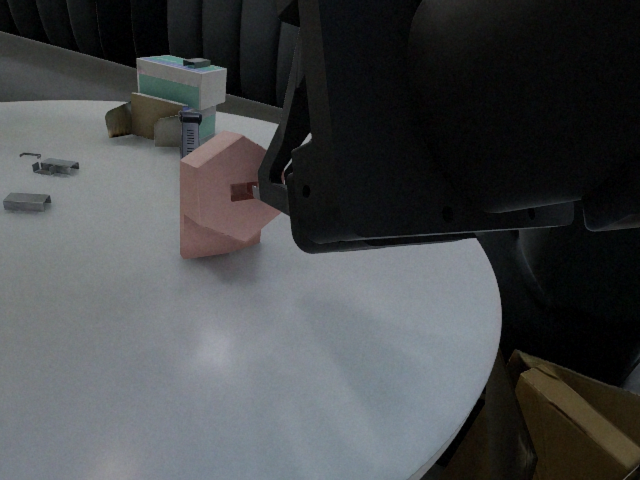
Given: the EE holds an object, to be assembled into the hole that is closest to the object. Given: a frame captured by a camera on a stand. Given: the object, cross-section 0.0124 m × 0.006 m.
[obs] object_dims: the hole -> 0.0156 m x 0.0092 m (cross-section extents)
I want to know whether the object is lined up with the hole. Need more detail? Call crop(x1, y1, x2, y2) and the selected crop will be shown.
crop(200, 130, 300, 230)
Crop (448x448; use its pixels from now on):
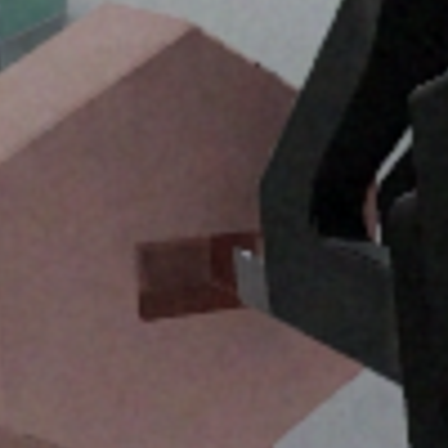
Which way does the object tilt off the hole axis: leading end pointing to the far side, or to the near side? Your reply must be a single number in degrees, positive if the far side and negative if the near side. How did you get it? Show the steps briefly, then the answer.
Leading end at (288, 264)
10 mm back along its center line: (336, 287)
If it were straight, that would be at (338, 285)
The difference has a component of 1.0 px to the near side
At about 8.11 px/mm, that's 1.0 / 8.11 = 0.1 mm
Its tail end leans asin(0.1 / 10) = 1° that way, so its leading end points to the far side
Final answer: 1
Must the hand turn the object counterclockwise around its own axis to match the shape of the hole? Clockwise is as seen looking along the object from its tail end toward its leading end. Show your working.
Across its leading end, its midline runs from (285, 237) to (290, 291)
Matched to the hole, that would run from (288, 237) to (288, 292)
So it's rolled about 6° counterclockwise
Final answer: No
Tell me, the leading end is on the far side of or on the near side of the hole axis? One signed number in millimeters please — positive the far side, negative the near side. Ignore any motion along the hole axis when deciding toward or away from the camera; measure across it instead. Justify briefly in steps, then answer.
Leading end at (288, 264), hole at (199, 275)
Gap along the axis ≈ 20.2 mm
Pushed straight in, it lands at (197, 226)
Its miss has a component of 20.6 px to the near side
Scale that way ≈ 7.68 px/mm
Offset = 20.6 / 7.68 = 2.7 mm
Final answer: -2.7
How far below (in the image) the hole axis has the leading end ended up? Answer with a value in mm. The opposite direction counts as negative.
-5.1
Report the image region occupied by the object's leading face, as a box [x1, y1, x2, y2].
[233, 226, 340, 303]
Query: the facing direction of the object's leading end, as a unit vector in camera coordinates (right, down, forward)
[-0.60, -0.33, 0.73]
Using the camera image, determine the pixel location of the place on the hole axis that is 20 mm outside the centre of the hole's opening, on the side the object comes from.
(288, 316)
